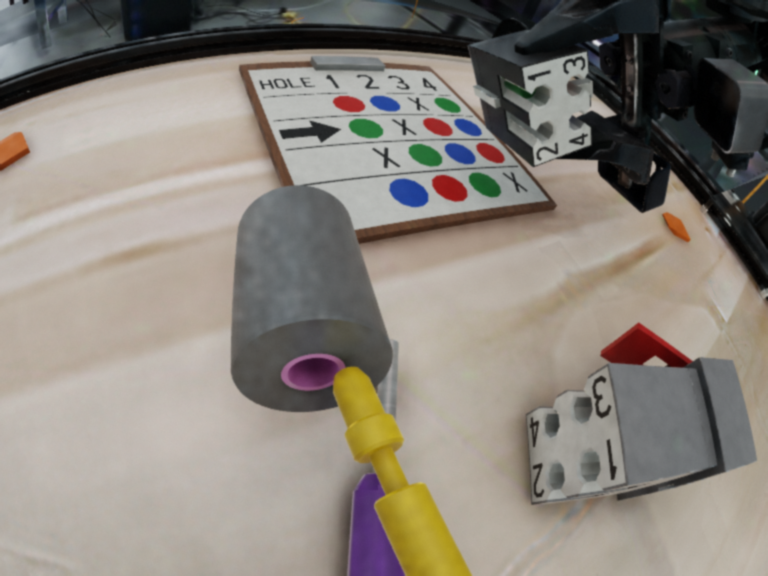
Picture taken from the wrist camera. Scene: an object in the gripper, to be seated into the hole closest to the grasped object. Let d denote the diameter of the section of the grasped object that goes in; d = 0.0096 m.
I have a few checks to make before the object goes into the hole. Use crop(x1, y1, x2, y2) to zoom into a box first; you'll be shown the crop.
crop(220, 326, 470, 576)
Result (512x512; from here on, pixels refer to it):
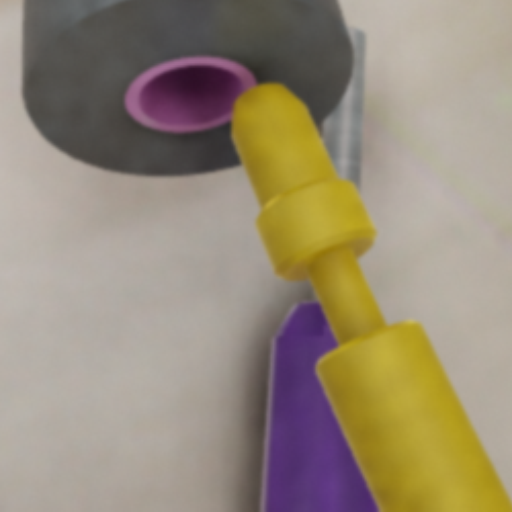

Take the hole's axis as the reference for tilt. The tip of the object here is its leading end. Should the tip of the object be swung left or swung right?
It should be swung right.

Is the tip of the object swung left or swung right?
It's swung left.

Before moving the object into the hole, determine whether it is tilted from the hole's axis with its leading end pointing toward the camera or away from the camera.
Toward

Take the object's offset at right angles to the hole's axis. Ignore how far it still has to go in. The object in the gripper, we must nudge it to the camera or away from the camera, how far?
Away from the camera, 2.0 mm.

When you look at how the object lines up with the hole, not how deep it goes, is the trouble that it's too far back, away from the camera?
No

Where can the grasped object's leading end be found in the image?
(258, 97)

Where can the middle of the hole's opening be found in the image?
(191, 97)

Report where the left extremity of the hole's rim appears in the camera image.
(139, 105)

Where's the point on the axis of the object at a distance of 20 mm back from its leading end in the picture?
(340, 285)

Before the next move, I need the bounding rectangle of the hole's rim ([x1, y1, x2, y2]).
[138, 65, 244, 125]

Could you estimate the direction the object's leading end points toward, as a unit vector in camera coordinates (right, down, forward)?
[-0.39, -0.70, 0.60]

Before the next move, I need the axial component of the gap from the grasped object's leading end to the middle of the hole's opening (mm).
2.7

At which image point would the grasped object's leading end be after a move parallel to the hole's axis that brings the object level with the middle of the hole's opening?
(253, 74)

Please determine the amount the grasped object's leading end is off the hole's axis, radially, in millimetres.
6.8
